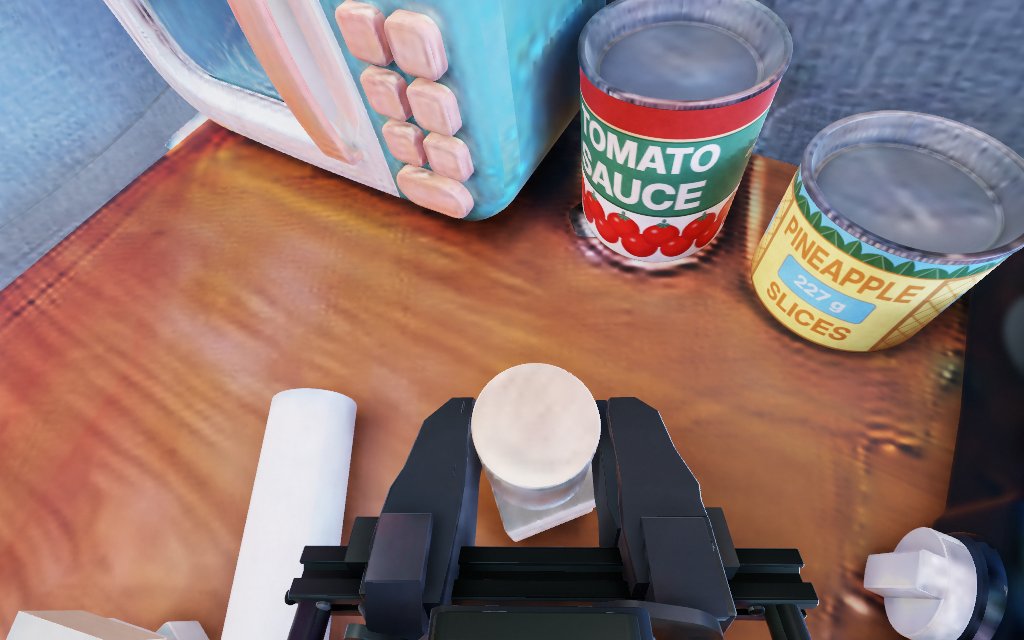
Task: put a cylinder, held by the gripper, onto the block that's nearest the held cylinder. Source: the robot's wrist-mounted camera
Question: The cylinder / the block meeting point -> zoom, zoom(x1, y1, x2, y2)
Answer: zoom(450, 350, 660, 560)
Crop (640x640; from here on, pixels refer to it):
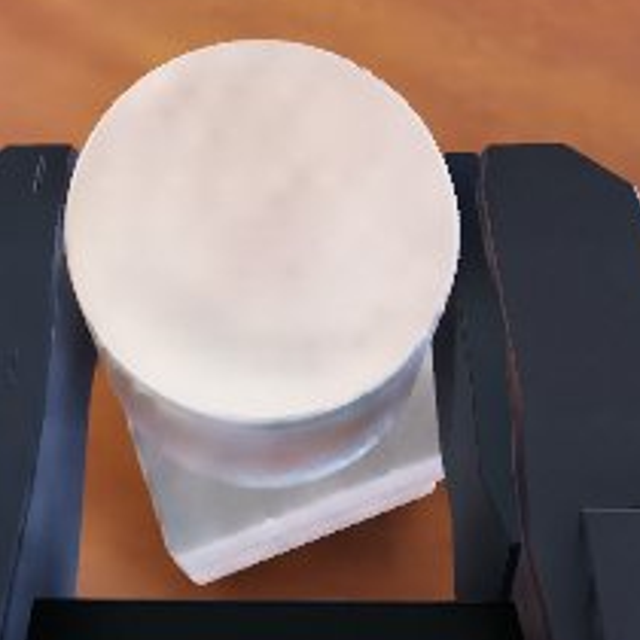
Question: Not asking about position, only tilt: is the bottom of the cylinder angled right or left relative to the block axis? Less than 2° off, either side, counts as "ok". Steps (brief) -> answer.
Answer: Bottom at (260, 318)
20 mm back along its center line: (260, 254)
If it were straight, that would be at (244, 253)
The difference has a component of 16.1 px right
At about 12.29 px/mm, that's 16.1 / 12.29 = 1.3 mm
Its rear end leans asin(1.3 / 20) = 4° that way, so its bottom points left
So: Left
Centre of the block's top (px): (271, 351)
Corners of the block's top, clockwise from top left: (77, 270), (360, 162), (482, 439), (170, 563)
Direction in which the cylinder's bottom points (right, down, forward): [0.04, 0.50, 0.87]
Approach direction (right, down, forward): [0.11, 0.50, 0.86]
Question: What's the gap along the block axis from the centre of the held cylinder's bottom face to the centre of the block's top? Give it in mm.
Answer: Unclear from nearly end-on: roughly 1 to 18 mm. A side view would settle it.
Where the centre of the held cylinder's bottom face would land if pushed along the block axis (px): (268, 348)
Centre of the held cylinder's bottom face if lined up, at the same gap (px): (263, 321)
